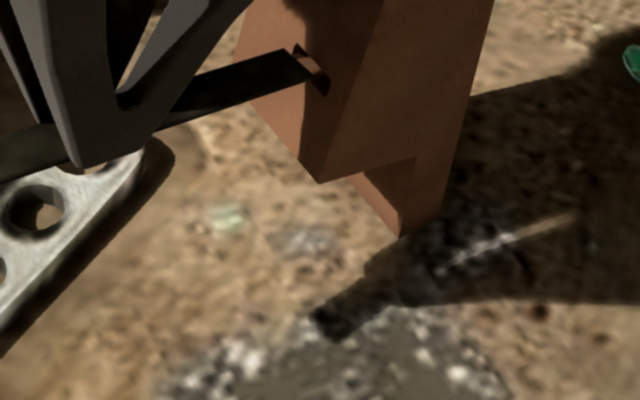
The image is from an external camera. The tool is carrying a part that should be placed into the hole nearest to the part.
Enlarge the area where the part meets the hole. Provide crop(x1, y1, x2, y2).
crop(110, 0, 440, 330)
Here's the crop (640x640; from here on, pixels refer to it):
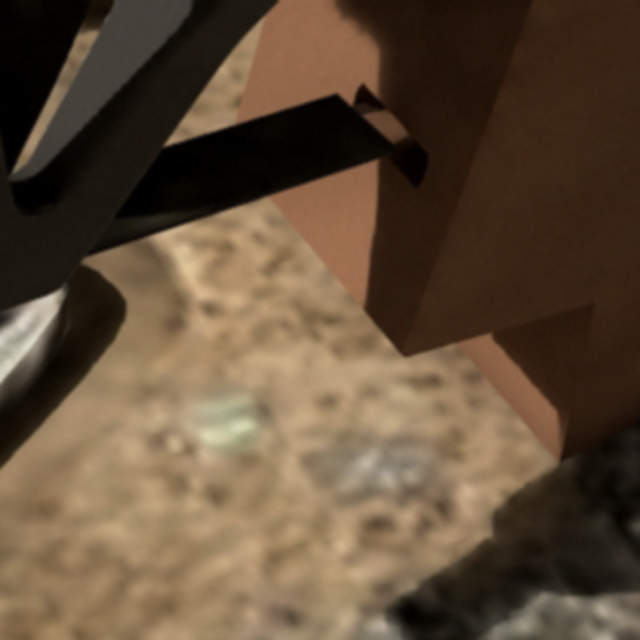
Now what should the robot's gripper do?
Tilt the part's back end 4° toward the top of the picture and 2° to the far side, pivoting on its leading end. Roll it 2° clockwise, as seen from its back end. Move the part 1.9 mm toward the bottom of the picture and 5.5 mm to the far side. Then slide it straight in.
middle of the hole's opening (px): [389, 135]
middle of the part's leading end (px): [366, 122]
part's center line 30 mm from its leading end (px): [147, 193]
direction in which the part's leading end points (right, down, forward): [0.74, -0.31, 0.60]
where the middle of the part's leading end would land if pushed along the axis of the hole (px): [414, 112]
